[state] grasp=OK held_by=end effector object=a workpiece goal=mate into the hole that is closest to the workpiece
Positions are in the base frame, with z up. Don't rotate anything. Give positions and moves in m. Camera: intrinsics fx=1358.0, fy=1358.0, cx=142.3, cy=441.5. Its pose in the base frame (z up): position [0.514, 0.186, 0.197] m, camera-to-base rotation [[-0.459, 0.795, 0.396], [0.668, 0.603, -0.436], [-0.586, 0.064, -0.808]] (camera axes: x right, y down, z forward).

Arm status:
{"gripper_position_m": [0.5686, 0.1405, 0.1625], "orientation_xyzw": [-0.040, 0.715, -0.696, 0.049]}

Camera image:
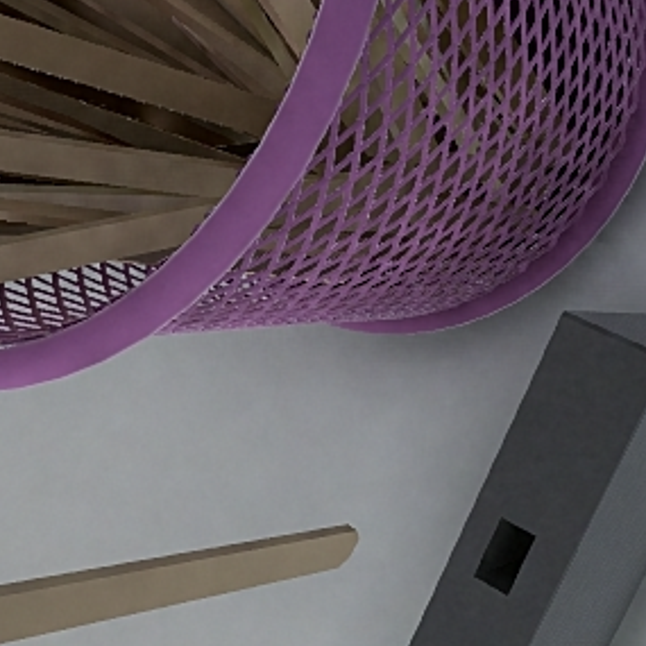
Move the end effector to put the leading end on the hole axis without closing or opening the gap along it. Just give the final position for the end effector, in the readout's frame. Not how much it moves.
[0.5673, 0.1490, 0.1625]
